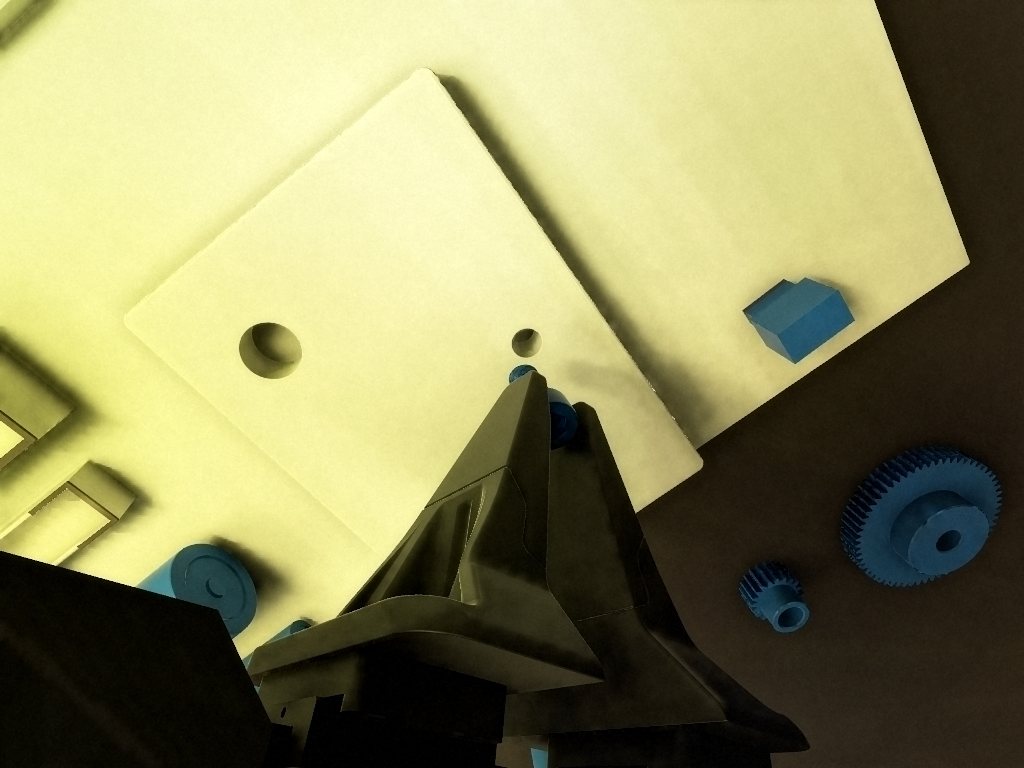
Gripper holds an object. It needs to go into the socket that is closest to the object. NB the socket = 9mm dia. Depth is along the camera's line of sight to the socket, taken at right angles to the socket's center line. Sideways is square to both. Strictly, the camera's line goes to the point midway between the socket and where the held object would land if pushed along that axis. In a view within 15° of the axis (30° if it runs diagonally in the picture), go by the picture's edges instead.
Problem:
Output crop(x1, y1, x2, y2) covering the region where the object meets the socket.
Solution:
crop(460, 300, 570, 410)
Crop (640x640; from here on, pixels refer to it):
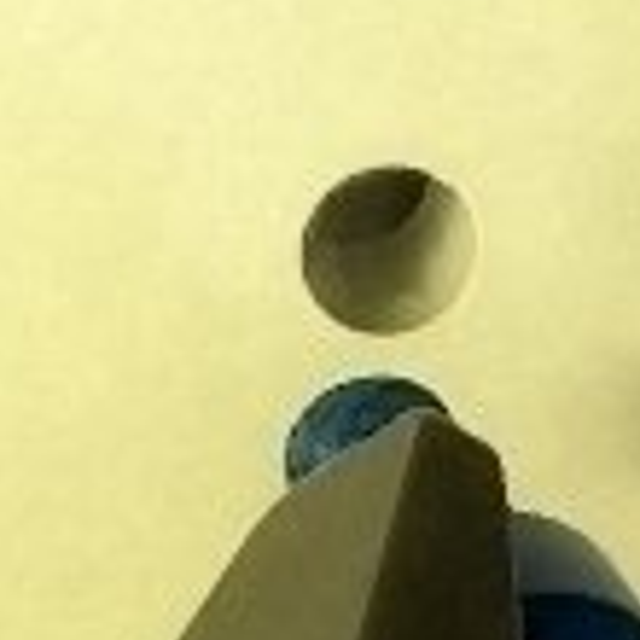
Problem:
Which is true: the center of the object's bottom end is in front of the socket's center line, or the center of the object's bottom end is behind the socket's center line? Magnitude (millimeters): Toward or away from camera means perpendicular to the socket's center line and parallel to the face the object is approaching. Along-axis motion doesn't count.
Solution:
behind, 1.8 mm
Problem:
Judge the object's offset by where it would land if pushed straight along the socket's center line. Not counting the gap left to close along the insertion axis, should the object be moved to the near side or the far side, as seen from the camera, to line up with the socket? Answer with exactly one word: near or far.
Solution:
near
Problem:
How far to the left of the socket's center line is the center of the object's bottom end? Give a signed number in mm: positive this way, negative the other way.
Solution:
+4.9
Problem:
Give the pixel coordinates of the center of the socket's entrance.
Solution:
[390, 252]
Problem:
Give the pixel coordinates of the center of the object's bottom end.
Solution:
[368, 450]
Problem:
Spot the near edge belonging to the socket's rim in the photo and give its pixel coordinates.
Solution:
[356, 175]
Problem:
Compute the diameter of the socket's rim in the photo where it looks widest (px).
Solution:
176 px
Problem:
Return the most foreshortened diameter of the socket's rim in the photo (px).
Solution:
163 px
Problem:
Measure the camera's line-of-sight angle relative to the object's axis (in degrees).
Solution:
27.9°
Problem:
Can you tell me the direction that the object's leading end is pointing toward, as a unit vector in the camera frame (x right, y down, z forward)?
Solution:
[-0.22, -0.41, 0.88]
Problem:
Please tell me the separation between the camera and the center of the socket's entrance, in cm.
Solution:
18.0 cm
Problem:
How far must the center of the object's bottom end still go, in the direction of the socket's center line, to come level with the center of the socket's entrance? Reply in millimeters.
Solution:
17.7 mm
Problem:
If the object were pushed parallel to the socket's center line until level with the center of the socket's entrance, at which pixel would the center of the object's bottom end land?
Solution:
[316, 321]
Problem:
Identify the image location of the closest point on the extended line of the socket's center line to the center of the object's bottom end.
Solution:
[449, 375]
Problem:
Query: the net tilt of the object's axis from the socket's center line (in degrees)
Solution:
5.4°
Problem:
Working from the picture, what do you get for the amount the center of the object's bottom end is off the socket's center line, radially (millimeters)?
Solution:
5.2 mm
